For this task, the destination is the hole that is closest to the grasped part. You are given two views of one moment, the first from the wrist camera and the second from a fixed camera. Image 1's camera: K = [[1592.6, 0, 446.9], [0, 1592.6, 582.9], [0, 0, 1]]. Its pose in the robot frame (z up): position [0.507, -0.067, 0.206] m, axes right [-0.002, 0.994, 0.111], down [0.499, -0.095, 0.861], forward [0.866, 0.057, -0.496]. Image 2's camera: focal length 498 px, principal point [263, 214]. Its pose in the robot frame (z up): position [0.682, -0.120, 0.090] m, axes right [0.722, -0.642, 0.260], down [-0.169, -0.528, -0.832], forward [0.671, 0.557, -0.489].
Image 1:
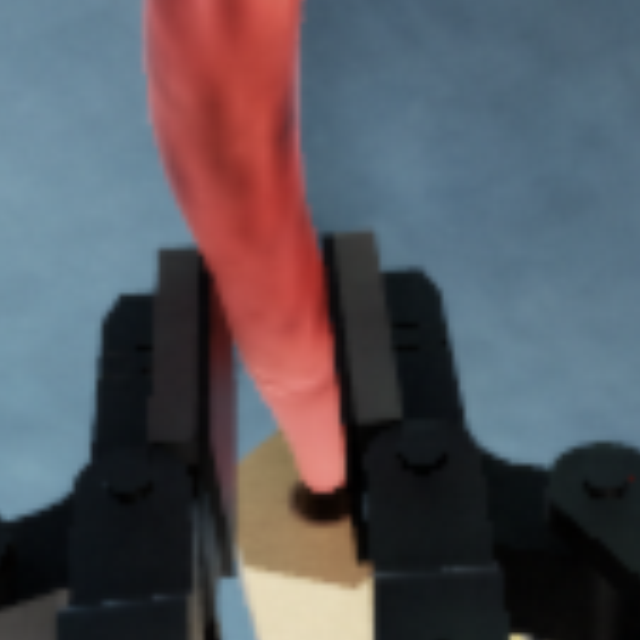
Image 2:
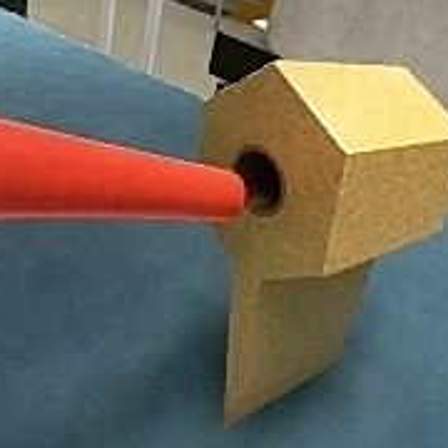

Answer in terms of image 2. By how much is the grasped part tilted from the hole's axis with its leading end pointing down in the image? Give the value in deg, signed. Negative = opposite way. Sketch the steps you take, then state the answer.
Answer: Leading end at [226, 196]
30 mm back along its center line: [47, 173]
If it were straight, that would be at [33, 232]
The difference has a component of 54.4 px up in the image
At about 8.63 px/mm, that's 54.4 / 8.63 = 6.3 mm
Its rear end leans asin(6.3 / 30) = 12° that way, so its leading end points down in the image
Answer: 12
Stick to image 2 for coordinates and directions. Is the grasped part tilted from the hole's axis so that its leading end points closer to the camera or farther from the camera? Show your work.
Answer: If it were straight, the grasped part would be seen about 52° from end-on
It's seen about 43° from end-on
Its rear end leans 52 - 43 = 9° closer to the camera, so its leading end points farther from the camera
Answer: Farther
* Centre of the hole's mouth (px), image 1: [326, 497]
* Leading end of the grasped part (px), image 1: [323, 469]
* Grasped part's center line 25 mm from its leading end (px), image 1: [314, 418]
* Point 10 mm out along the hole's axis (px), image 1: [323, 465]
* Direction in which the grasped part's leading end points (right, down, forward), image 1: [-0.02, 0.25, 0.97]
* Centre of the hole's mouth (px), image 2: [257, 181]
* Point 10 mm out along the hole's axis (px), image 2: [209, 189]
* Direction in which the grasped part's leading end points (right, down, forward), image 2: [0.62, 0.06, 0.78]
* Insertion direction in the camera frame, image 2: [0.72, -0.17, 0.67]
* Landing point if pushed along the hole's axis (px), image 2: [254, 190]
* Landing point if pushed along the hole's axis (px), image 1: [325, 489]
